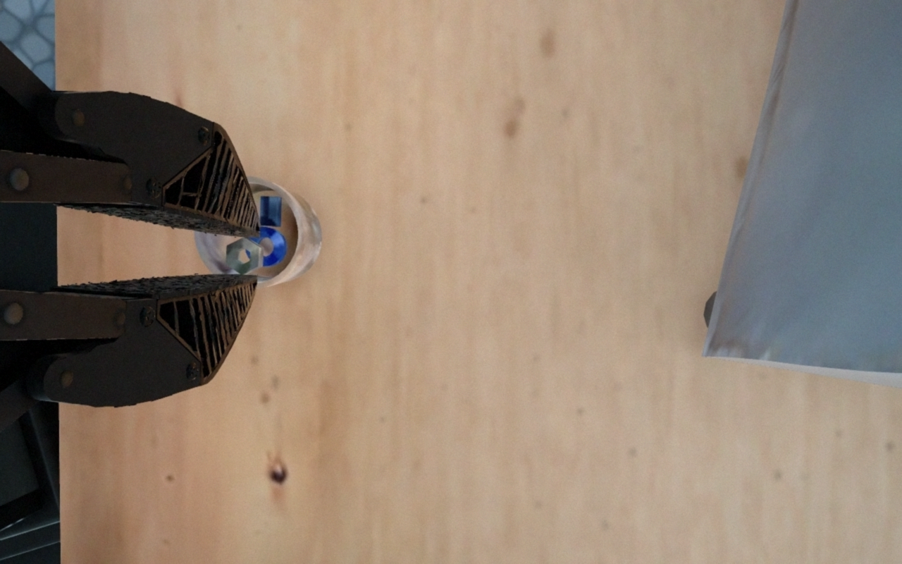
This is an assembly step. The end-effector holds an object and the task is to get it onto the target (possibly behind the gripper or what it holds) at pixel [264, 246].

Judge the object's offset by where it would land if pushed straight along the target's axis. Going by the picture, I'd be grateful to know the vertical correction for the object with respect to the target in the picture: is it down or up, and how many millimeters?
Up, 4 mm
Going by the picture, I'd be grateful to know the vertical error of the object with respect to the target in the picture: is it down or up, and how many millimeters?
Down, 4 mm
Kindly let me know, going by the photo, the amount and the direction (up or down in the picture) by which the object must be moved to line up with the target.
Up, 4 mm
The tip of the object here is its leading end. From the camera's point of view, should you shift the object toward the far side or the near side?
The far side
